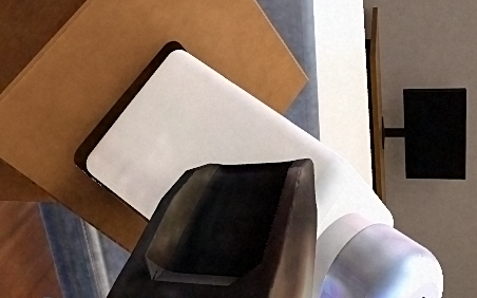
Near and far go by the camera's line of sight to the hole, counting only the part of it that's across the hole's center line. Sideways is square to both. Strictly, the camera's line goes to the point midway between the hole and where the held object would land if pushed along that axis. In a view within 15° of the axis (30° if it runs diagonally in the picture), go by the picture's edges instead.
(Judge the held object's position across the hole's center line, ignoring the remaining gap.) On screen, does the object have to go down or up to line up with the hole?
Down
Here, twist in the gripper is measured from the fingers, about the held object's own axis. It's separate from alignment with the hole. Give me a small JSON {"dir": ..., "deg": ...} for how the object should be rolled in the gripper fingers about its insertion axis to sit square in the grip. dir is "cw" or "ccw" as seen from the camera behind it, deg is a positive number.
{"dir": "cw", "deg": 6}
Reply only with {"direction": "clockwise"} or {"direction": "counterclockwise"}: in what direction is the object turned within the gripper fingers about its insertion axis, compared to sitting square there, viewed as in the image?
{"direction": "counterclockwise"}
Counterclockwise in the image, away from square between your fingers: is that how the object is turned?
Yes
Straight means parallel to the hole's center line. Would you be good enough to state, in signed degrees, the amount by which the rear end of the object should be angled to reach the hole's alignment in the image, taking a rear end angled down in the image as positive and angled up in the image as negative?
-3°
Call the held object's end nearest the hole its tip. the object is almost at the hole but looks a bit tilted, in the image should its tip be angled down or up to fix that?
its tip should be angled down.
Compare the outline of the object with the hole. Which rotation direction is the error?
Counterclockwise
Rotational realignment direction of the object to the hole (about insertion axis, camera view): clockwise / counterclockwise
clockwise
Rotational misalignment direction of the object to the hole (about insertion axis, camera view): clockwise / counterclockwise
counterclockwise
